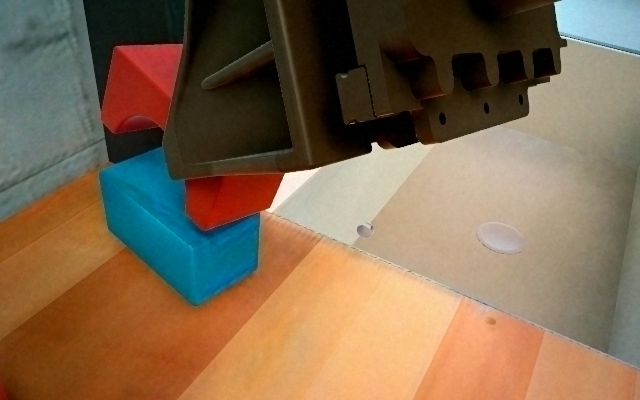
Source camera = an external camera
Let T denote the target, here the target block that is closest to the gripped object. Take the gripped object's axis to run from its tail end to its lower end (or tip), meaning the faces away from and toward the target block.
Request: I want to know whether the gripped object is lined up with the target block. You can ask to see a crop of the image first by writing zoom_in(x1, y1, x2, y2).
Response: zoom_in(10, 40, 300, 330)
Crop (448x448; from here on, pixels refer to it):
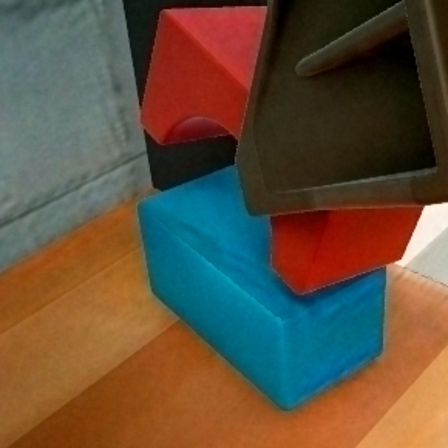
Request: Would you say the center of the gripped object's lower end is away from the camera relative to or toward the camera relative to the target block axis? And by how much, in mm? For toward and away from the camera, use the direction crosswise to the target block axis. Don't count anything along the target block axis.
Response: 1 mm away
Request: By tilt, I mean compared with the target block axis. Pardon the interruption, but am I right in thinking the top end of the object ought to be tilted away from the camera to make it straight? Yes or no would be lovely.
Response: Yes
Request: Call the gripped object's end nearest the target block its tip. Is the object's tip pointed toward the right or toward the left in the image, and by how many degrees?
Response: Toward the left, 17°
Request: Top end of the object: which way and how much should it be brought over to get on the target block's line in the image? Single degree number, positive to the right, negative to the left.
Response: -17°
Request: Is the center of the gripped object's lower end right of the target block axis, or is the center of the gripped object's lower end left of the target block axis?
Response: right
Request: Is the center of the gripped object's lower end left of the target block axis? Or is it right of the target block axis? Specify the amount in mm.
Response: 3 mm right
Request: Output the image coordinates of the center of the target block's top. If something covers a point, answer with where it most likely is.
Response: (258, 229)
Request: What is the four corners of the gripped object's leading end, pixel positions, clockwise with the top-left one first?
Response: (137, 122), (247, 107), (402, 261), (297, 298)
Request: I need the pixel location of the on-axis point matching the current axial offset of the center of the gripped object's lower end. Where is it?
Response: (255, 194)
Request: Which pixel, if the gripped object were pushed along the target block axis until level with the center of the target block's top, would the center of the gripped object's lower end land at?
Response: (271, 227)
